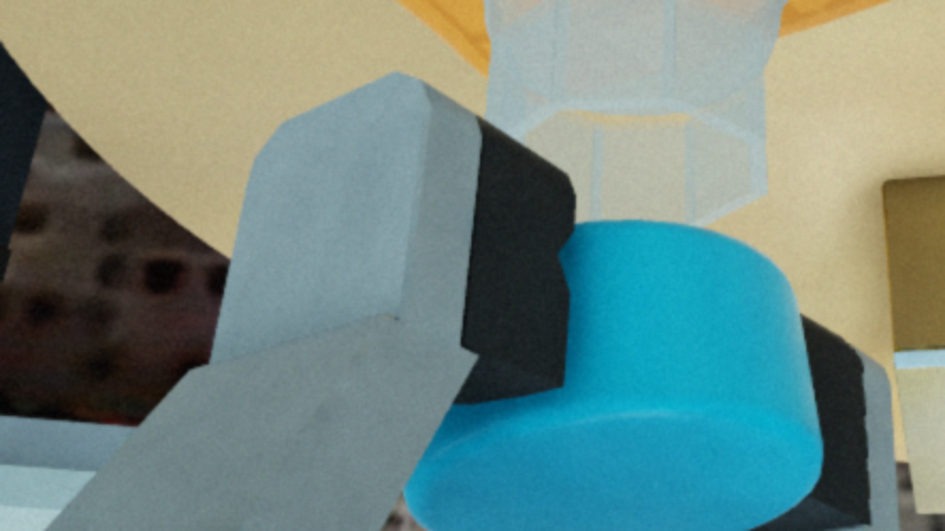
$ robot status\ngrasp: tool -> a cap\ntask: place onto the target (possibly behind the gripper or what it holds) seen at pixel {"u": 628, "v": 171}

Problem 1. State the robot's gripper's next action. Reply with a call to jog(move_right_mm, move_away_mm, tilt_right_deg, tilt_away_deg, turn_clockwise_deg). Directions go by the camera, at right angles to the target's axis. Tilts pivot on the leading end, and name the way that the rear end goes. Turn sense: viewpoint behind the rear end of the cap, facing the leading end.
jog(1.9, 3.6, -6, 5, 0)
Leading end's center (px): (601, 316)
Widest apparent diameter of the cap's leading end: 391 px
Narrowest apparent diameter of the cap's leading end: 184 px
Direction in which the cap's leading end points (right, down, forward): [-0.09, -0.83, 0.56]
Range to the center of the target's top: 11.9 cm
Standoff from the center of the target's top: 15 mm
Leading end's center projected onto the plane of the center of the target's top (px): (607, 150)
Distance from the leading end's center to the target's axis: 4 mm
